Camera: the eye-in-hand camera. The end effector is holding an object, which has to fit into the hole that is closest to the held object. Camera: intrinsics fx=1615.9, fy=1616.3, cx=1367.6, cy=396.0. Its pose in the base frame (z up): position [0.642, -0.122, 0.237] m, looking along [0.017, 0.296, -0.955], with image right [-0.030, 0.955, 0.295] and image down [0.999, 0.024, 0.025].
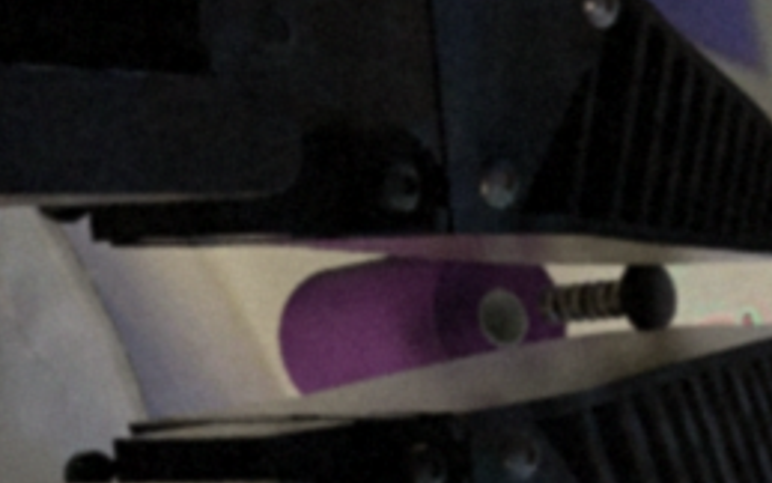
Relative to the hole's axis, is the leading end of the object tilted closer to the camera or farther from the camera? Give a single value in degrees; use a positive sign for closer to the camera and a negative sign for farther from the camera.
6
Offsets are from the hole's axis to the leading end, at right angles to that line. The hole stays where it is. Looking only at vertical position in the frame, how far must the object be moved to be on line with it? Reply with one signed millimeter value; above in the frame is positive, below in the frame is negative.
-0.6 mm
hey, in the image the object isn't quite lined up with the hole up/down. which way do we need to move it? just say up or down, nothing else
down
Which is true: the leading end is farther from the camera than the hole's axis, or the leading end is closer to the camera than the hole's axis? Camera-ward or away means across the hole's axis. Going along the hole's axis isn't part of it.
closer
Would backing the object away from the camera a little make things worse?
No
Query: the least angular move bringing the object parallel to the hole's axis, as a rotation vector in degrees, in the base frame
[7, -1, 3]
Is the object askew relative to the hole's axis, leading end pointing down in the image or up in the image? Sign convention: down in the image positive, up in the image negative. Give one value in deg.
-4
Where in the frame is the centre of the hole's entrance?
[503, 318]
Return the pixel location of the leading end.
[536, 306]
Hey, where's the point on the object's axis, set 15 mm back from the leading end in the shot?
[655, 295]
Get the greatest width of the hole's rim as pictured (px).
54 px
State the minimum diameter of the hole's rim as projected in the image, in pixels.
41 px
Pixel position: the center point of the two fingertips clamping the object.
[717, 293]
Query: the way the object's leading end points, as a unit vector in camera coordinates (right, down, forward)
[-0.98, 0.07, 0.20]
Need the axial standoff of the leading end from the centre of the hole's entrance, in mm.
8.1 mm
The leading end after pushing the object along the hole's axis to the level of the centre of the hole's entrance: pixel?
[481, 316]
